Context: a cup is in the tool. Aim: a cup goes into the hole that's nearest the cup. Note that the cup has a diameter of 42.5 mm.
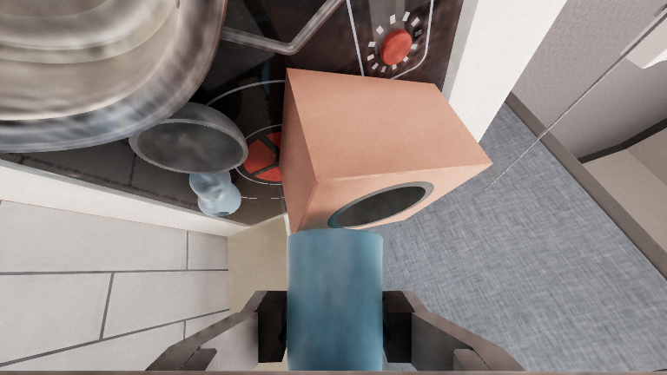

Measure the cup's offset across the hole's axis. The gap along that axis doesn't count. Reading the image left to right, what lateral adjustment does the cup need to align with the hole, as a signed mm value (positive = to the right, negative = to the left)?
+24 mm
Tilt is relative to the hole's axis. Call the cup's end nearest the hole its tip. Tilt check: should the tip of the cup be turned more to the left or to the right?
left
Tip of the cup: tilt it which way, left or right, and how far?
15° to the left
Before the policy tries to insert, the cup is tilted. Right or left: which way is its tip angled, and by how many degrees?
Right, 15 degrees
